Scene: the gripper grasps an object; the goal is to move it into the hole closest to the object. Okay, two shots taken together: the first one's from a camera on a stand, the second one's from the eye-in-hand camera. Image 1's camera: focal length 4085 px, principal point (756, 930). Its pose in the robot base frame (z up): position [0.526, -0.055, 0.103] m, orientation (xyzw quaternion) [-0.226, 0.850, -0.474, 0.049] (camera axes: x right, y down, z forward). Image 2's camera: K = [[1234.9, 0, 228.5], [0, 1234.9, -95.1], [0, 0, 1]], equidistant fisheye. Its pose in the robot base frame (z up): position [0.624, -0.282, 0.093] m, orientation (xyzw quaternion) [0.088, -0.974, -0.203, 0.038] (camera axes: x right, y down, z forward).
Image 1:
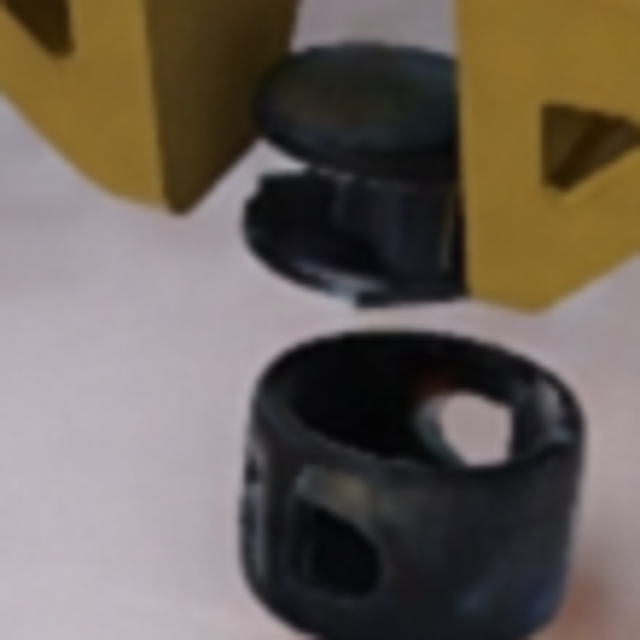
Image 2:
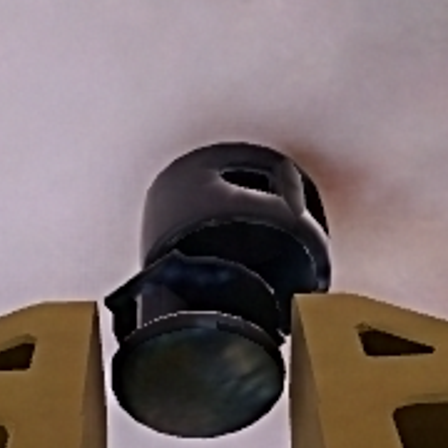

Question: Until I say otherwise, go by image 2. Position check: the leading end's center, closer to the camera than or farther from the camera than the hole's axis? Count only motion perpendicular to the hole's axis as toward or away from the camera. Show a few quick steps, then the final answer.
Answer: Image 2: leading end at (195, 316), hole at (236, 284)
Image 1: leading end at (378, 244), hole at (420, 398)
Let g be the gap along the axis, d the offset away from image 2's camera, and s the offset to the right in image 2
s ≈ -3.5 mm
In image 2 it looks 2.3 mm out along the axis: 0.66 g + 0.75 d + 0.02 s = 2.3
In image 1 it looks 7.1 mm out along the axis: 0.9 g - 0.43 d - 0.11 s = 7.1
Solving: g = 6.3 mm, d = -2.4 mm
Answer: Closer
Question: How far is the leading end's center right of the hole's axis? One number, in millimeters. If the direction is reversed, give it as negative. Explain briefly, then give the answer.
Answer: Leading end at (195, 316), hole at (236, 284)
Gap along the axis ≈ 6.3 mm
Pushed straight in, it lands at (194, 265)
Its miss has a component of 41.4 px left
Scale that way ≈ 11.97 px/mm
Offset = 41.4 / 11.97 = 3.5 mm
Answer: -3.5
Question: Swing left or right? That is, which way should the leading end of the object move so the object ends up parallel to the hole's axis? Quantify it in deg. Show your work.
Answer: Leading end at (195, 316)
10 mm back along its center line: (199, 409)
If it were straight, that would be at (198, 407)
The difference has a component of 1.0 px right
At about 13.77 px/mm, that's 1.0 / 13.77 = 0.1 mm
Its rear end leans asin(0.1 / 10) = 1° that way, so its leading end points left
Answer: Right, 1°
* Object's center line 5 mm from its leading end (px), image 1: (386, 148)
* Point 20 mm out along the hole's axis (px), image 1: (458, 5)
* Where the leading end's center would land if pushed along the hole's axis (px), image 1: (368, 363)
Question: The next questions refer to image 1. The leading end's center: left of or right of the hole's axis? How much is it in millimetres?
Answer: Left, 2.7 mm
